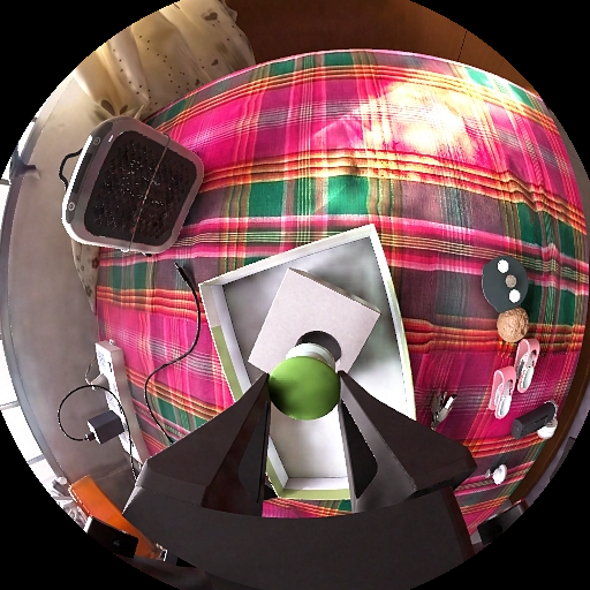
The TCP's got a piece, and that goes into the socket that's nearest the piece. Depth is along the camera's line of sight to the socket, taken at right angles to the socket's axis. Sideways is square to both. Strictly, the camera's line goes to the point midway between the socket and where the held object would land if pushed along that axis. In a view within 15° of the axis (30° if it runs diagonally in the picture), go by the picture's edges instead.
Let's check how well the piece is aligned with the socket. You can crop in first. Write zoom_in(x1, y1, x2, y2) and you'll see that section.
zoom_in(270, 290, 390, 410)
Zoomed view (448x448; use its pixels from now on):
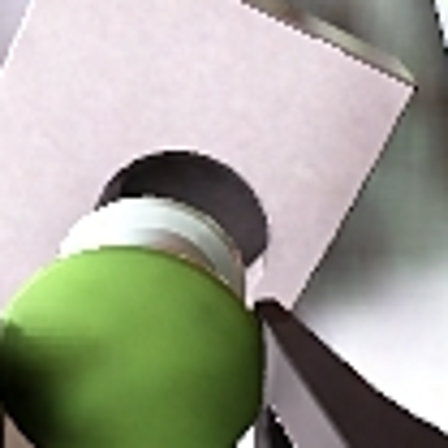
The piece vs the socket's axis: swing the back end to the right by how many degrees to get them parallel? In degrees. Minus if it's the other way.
-7
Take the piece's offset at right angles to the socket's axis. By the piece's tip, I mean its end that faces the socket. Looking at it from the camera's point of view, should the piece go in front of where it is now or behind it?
front
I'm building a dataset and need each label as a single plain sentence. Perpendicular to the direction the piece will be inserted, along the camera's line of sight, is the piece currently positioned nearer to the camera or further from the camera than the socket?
It is positioned further from the camera.
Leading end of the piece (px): x=149, y=287
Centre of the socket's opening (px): x=178, y=238
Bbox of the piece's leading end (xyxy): [54, 195, 246, 370]
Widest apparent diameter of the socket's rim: 181 px
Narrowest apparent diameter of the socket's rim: 168 px
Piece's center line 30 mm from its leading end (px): x=127, y=376
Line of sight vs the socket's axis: 21°
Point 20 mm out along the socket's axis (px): x=155, y=277
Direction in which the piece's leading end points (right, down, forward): [0.15, -0.07, 0.99]
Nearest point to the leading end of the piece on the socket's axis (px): x=155, y=275
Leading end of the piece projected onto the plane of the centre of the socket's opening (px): x=172, y=249
